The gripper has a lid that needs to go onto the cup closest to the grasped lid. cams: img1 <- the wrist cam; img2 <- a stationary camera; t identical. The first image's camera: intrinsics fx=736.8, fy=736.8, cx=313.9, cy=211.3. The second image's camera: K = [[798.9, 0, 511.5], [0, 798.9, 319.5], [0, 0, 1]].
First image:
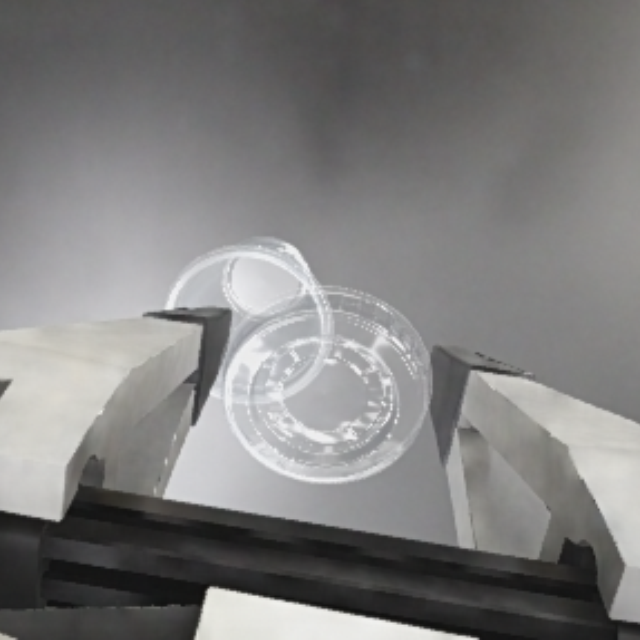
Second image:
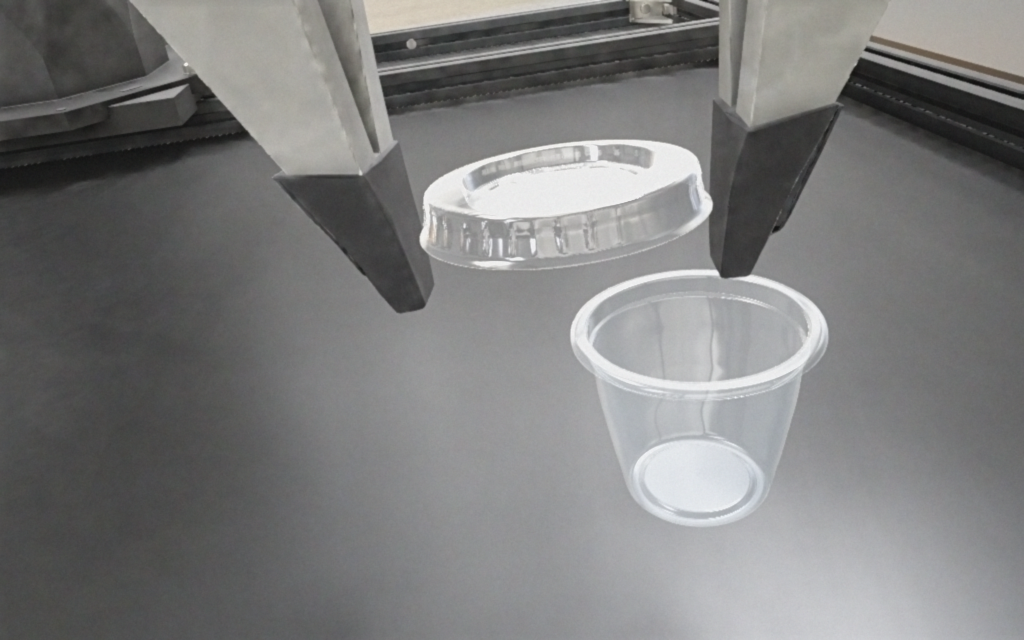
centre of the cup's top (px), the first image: (246, 329)
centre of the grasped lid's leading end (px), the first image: (324, 382)
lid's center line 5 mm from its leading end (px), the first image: (323, 396)
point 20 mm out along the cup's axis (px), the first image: (232, 366)
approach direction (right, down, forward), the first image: [0.07, -0.27, 0.96]
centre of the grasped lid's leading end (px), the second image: (563, 216)
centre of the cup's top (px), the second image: (694, 321)
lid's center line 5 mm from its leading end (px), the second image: (560, 186)
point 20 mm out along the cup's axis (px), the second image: (693, 214)
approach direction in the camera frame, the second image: [0.12, 0.87, 0.47]
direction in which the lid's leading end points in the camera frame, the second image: [0.14, 0.91, 0.40]
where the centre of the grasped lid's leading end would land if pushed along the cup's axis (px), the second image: (574, 334)
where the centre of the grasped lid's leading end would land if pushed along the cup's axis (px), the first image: (329, 339)
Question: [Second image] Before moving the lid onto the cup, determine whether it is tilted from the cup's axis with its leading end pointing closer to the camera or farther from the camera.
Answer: closer
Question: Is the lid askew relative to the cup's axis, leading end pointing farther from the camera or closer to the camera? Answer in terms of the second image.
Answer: closer
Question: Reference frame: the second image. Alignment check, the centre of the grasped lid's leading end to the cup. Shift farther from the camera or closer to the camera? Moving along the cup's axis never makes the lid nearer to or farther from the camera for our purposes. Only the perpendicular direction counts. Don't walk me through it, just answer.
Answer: farther
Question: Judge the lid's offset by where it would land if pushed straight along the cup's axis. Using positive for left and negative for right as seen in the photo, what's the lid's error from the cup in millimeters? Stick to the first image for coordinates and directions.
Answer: -20.8 mm
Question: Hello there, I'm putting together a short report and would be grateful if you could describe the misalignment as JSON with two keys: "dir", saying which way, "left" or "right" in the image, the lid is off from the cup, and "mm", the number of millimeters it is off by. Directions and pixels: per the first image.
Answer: {"dir": "right", "mm": 20.8}
